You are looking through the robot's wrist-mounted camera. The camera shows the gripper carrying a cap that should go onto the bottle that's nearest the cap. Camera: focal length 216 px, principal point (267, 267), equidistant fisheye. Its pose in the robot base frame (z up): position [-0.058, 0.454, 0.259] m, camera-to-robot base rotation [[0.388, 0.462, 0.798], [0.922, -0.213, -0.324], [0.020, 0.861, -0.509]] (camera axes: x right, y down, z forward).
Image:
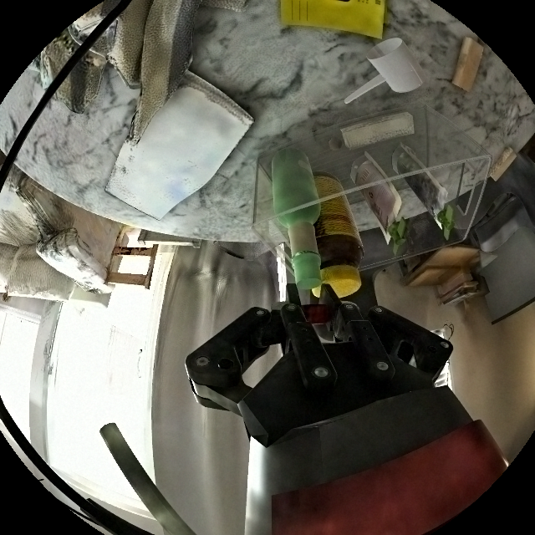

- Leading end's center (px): (310, 305)
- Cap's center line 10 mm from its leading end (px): (311, 319)
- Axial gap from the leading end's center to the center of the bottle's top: 23.5 mm
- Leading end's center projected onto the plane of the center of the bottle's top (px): (307, 277)
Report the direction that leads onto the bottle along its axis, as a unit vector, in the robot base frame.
[0.00, 0.00, -1.00]
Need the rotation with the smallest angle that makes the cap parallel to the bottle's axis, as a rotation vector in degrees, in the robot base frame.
[-7, -13, 0]
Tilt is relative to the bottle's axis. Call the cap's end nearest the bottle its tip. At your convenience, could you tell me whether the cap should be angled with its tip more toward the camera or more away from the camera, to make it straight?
Away
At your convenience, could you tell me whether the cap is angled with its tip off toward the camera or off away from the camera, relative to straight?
Toward
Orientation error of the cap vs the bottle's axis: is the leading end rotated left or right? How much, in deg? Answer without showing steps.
4.3° right
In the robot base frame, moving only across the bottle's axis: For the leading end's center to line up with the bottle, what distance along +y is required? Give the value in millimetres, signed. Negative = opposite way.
-1.8
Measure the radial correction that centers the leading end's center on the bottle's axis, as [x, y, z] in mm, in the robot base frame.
[12.4, -1.8, 0.0]
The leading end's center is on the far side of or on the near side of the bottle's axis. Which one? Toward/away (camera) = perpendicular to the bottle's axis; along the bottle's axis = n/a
Near side
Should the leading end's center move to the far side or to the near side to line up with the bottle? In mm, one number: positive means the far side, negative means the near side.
12.6
